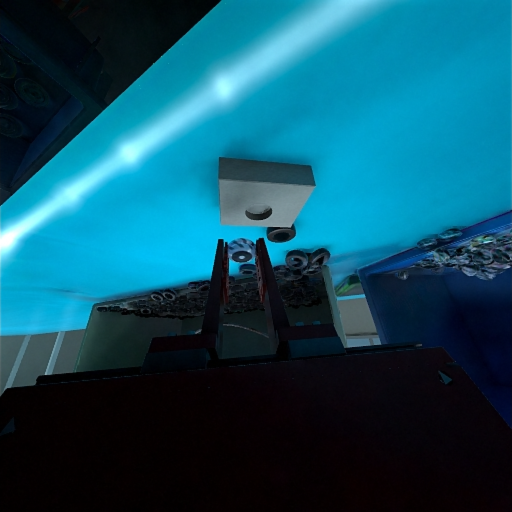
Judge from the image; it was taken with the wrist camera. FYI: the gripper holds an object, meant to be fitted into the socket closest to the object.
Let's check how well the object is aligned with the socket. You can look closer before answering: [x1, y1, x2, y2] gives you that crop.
[170, 180, 280, 290]
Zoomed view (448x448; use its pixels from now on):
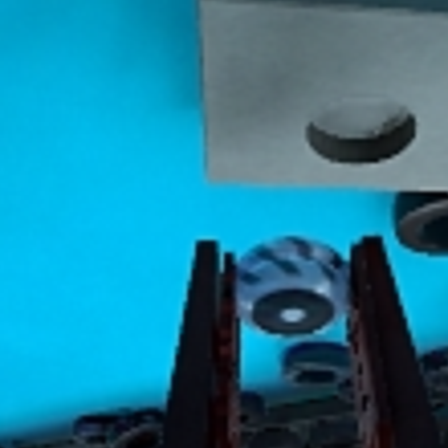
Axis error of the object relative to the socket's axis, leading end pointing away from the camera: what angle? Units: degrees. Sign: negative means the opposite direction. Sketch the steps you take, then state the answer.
If it were straight, the object would be seen about 64° from end-on
It's seen about 52° from end-on
Its back end leans 64 - 52 = 12° towards the camera, so its leading end points away from the camera
So: 12
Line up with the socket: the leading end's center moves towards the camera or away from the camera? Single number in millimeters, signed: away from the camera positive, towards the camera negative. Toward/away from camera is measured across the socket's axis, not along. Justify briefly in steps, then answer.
Leading end at (290, 264), socket at (361, 133)
Gap along the axis ≈ 31.4 mm
Pushed straight in, it lands at (286, 131)
Its miss has a component of 5.5 px towards the camera
Scale that way ≈ 2.86 px/mm
Offset = 5.5 / 2.86 = 1.9 mm
So: 1.9
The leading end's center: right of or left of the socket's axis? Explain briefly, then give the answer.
Leading end at (290, 264), socket at (361, 133)
Gap along the axis ≈ 31.4 mm
Pushed straight in, it lands at (286, 131)
Its miss has a component of 74.5 px left
Scale that way ≈ 4.69 px/mm
Offset = 74.5 / 4.69 = 15.9 mm
So: left
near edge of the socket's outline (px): (362, 96)
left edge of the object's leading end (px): (239, 268)
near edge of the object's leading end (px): (286, 231)
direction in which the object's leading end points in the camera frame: [-0.08, -0.82, 0.56]
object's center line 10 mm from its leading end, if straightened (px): (292, 311)
